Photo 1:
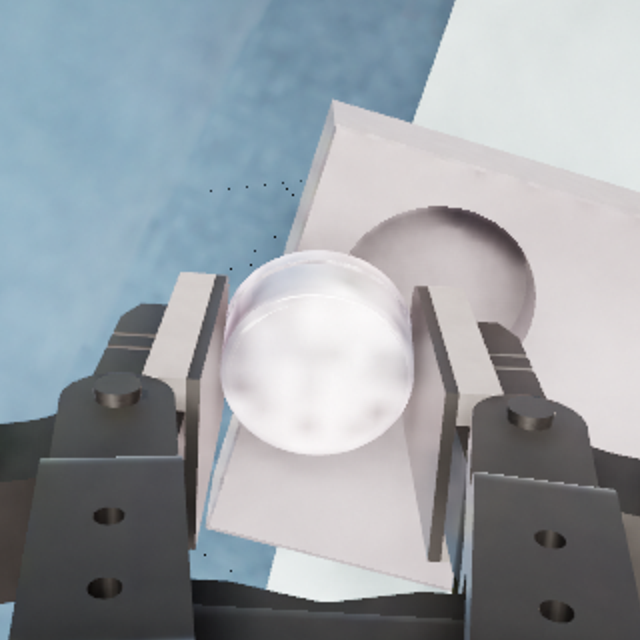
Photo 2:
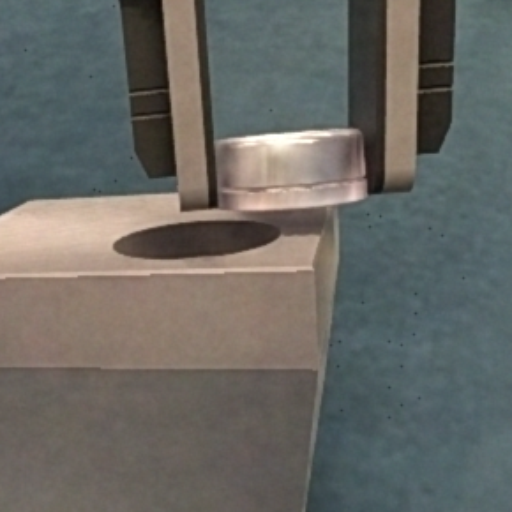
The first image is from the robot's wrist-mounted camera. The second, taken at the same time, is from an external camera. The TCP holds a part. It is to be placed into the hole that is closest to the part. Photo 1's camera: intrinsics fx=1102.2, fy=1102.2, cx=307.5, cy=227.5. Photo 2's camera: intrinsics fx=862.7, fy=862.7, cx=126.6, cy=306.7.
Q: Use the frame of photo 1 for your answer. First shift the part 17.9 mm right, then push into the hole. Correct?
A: No. Tilt the part's back end 5° towards the camera, pivoting on its leading end. Then make that move, and push it straight in.
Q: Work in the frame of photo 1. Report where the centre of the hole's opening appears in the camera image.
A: [434, 302]
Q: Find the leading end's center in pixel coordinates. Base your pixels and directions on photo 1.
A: [317, 334]
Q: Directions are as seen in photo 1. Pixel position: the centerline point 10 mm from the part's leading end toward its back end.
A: [317, 370]
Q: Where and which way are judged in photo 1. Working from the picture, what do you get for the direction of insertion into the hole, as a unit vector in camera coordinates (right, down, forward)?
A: [0.00, -0.32, 0.95]
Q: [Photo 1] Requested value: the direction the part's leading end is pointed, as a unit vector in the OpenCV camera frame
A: [0.02, -0.42, 0.91]
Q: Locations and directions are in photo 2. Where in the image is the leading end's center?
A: [288, 202]
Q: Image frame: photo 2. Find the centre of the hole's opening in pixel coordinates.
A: [195, 238]
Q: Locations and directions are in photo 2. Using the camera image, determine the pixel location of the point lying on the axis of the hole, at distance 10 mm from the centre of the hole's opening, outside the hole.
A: [191, 183]
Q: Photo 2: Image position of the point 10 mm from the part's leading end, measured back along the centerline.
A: [285, 146]
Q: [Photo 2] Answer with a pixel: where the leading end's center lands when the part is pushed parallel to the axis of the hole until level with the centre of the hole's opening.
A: [289, 224]
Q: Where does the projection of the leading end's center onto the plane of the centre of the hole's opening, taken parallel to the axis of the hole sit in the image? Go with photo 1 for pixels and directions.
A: [317, 322]
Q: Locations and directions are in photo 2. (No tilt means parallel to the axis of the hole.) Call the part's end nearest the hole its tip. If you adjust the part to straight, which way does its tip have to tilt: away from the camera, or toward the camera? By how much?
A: Away from the camera, 6 degrees
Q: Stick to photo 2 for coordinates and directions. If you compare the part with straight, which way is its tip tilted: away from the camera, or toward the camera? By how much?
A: Toward the camera, 6 degrees
